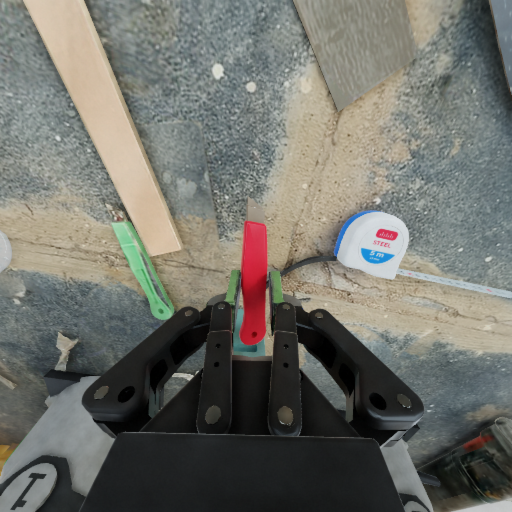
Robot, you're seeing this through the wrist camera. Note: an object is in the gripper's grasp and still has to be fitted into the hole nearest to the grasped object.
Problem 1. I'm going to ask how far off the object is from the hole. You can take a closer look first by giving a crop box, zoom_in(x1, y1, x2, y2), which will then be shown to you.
zoom_in(190, 250, 300, 360)
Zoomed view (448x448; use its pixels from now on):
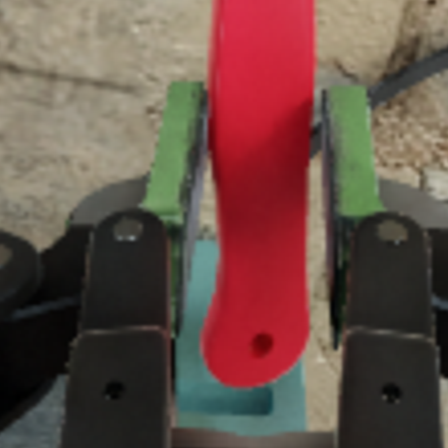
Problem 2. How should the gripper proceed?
Tilt the object's tail end 4 degrees right, pivoting on its leading end. Roll it 19 degrees clockwise, as seen from its tail end. Move the object 8.4 mm left. Then slide it straight in.
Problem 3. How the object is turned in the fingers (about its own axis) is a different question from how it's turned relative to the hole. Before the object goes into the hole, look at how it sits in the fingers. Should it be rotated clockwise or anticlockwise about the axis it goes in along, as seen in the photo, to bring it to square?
It should be rotated clockwise.
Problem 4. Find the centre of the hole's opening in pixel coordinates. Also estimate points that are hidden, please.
(218, 397)
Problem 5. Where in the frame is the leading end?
(254, 377)
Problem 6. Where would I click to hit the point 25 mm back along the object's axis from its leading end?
(255, 296)
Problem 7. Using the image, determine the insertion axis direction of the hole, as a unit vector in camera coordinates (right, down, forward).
[-0.09, 0.91, 0.40]
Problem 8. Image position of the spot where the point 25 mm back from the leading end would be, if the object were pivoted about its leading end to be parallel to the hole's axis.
(263, 297)
